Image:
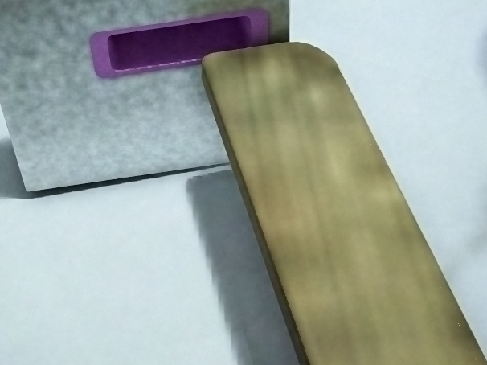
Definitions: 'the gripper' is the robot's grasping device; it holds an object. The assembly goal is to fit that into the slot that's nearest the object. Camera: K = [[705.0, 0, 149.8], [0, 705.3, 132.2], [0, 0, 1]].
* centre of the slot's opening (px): (180, 44)
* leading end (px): (262, 53)
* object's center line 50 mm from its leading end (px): (328, 222)
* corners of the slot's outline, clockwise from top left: (105, 35), (250, 14), (251, 52), (112, 72)
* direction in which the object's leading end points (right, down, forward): [-0.11, -0.66, 0.74]
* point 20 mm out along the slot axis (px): (192, 95)
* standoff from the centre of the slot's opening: 2 mm
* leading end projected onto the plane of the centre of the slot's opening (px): (261, 49)
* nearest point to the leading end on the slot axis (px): (181, 48)
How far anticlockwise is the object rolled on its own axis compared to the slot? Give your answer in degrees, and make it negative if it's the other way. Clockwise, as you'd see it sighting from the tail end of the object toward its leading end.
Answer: -4
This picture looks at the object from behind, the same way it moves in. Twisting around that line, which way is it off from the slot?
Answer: Clockwise.
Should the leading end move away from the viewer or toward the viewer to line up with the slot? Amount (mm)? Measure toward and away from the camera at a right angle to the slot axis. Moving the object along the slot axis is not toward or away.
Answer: toward, 8 mm
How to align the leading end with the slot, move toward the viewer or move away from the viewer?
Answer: toward
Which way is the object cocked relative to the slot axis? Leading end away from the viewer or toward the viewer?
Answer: toward
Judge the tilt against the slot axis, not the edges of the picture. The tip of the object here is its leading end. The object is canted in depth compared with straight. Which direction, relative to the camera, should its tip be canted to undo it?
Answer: Away from the camera
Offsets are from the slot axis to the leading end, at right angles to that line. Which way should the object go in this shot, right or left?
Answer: It should go left.
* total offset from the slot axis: 19 mm
